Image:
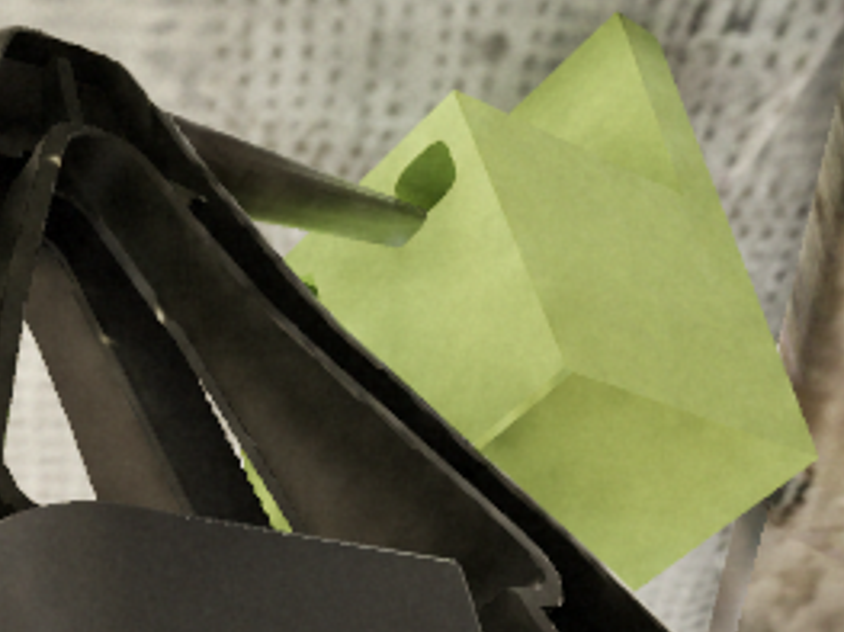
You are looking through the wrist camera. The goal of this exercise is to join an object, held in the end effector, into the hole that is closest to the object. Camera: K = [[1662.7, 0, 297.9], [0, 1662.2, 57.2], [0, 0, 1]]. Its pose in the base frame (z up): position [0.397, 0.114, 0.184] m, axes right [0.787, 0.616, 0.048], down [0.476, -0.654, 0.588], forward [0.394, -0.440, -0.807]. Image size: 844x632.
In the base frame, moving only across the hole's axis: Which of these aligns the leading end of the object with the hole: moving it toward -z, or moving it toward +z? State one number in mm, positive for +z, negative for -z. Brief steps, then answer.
Move toward the bottom of the picture ≈ -5.0 mm, along [0.12, -0.81, 0.57]
Move away from the viewer ≈ 3.7 mm, along [-0.17, -0.58, -0.79]
z: -5.0 × 0.57 + 3.7 × -0.79 = -5.8 mm
Answer: -5.8
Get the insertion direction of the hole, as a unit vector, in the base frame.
[0.98, 0.00, -0.21]
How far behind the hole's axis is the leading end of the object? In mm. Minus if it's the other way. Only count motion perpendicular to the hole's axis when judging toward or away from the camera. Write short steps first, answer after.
Leading end at [411, 228], hole at [424, 181]
Gap along the axis ≈ 2.5 mm
Pushed straight in, it lands at [428, 235]
Its miss has a component of 23.5 px toward the viewer
Scale that way ≈ 6.28 px/mm
Offset = 23.5 / 6.28 = 3.7 mm
Answer: -3.7
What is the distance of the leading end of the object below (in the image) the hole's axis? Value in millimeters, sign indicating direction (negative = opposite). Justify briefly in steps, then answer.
Leading end at [411, 228], hole at [424, 181]
Gap along the axis ≈ 2.5 mm
Pushed straight in, it lands at [428, 235]
Its miss has a component of 48.4 px toward the bottom of the picture
Scale that way ≈ 9.75 px/mm
Offset = 48.4 / 9.75 = 5.0 mm
Answer: 5.0
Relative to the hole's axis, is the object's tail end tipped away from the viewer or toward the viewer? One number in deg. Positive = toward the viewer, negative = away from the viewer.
0
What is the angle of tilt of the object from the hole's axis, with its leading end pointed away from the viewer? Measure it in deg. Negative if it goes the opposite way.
0
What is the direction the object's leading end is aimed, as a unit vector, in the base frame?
[0.97, 0.07, -0.25]
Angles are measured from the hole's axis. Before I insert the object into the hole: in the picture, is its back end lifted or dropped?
Dropped
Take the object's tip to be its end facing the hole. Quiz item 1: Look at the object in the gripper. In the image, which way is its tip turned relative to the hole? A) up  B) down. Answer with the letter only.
A
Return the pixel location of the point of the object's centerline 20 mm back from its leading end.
[251, 183]
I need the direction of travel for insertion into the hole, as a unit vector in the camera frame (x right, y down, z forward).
[0.76, 0.34, 0.56]
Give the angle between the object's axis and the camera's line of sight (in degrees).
51°
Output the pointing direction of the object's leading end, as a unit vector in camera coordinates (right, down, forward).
[0.79, 0.27, 0.55]
